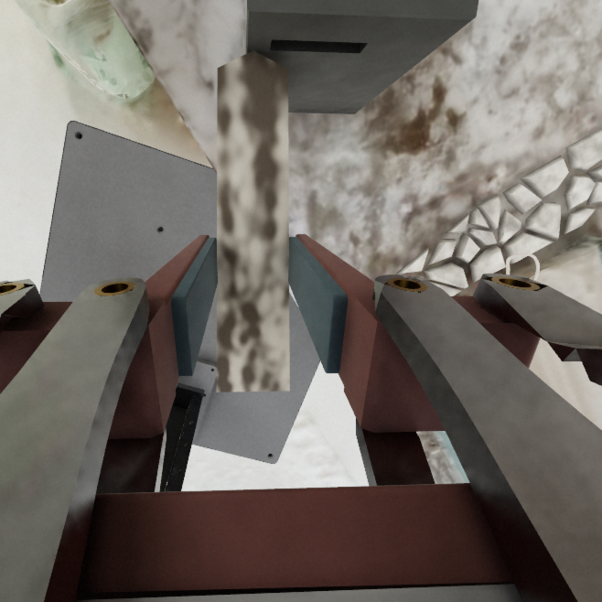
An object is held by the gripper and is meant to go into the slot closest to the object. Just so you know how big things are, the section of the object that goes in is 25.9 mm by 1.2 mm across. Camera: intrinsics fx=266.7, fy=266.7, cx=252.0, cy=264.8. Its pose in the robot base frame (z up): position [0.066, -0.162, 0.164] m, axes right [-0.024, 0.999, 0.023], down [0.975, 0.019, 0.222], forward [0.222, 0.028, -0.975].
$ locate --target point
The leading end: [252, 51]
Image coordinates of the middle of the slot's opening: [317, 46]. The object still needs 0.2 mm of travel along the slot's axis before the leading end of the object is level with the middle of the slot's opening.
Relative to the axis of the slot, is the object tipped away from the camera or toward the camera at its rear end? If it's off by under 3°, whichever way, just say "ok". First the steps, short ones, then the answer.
If it were straight, the object would be seen about 64° from end-on
It's seen about 69° from end-on
Its rear end leans 69 - 64 = 5° away from the camera, so its leading end points toward the camera
Answer: away
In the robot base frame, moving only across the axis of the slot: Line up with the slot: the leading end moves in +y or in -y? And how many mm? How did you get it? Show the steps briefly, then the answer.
Move right ≈ 21.2 mm, along [-0.01, 0.99, 0.12]
Move away from the camera ≈ -0.7 mm, along [0.00, 0.12, -0.99]
y: 21.2 × 0.99 + -0.7 × 0.12 = 20.9 mm
Answer: +y, 20.9 mm
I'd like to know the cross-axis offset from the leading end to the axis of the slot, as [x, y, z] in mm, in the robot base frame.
[-0.3, 21.0, 3.3]
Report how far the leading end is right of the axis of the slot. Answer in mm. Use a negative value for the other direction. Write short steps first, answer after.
Leading end at [252, 51], slot at [317, 46]
Gap along the axis ≈ 0.2 mm
Pushed straight in, it lands at [252, 50]
Its miss has a component of 64.8 px left
Scale that way ≈ 3.05 px/mm
Offset = 64.8 / 3.05 = 21.2 mm
Answer: -21.2
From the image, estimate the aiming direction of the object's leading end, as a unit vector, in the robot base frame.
[-1.00, -0.03, 0.08]
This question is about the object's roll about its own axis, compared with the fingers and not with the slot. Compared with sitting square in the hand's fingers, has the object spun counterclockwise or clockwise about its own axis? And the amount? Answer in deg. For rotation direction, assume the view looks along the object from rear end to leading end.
0°
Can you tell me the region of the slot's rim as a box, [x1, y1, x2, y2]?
[269, 39, 367, 53]
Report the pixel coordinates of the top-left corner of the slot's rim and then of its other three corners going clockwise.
[271, 39], [367, 43], [359, 53], [269, 50]
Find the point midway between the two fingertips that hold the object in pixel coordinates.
[252, 260]
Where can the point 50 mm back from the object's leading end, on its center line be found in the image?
[252, 204]
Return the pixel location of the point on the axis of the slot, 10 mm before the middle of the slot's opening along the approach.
[315, 81]
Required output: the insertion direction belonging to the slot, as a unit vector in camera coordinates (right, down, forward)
[0.01, -0.97, -0.22]
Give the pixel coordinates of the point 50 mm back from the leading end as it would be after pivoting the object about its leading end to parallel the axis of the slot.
[251, 204]
